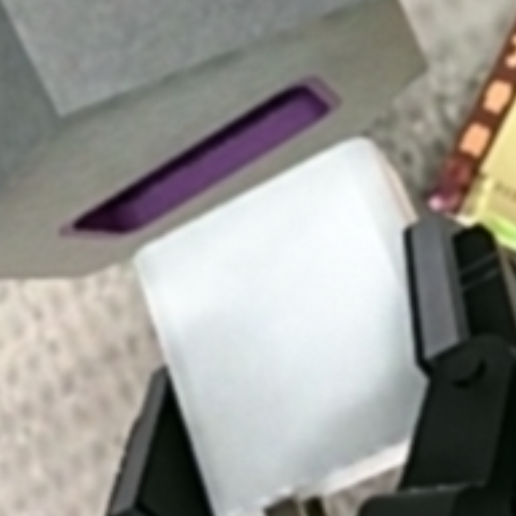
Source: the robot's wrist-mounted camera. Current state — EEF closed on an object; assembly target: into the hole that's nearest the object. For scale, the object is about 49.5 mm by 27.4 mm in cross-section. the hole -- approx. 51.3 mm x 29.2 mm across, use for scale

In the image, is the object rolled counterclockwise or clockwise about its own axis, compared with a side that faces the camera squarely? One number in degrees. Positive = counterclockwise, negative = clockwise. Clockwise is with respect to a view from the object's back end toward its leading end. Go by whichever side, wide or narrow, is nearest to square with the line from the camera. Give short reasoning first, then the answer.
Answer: Across its leading end, its midline runs from (160, 271) to (384, 156)
Square to the camera, that would run from (148, 262) to (389, 169)
So it's rolled about 14° counterclockwise
=> +14
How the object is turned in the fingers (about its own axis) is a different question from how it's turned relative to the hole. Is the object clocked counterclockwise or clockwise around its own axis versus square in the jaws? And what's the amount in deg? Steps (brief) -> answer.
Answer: Across its leading end, its midline runs from (160, 271) to (384, 156)
Square in the fingers, that would run from (172, 275) to (376, 149)
So it's rolled about 10° clockwise
=> Clockwise, 10°
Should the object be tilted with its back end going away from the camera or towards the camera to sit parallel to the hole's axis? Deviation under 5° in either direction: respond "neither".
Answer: Away
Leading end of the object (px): (269, 215)
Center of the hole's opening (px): (205, 166)
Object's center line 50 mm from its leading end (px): (365, 465)
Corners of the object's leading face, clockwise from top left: (123, 254), (364, 128), (402, 180), (192, 286)
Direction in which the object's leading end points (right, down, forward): [-0.34, -0.87, 0.36]
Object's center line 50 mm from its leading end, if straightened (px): (395, 451)
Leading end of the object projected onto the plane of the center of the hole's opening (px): (234, 151)
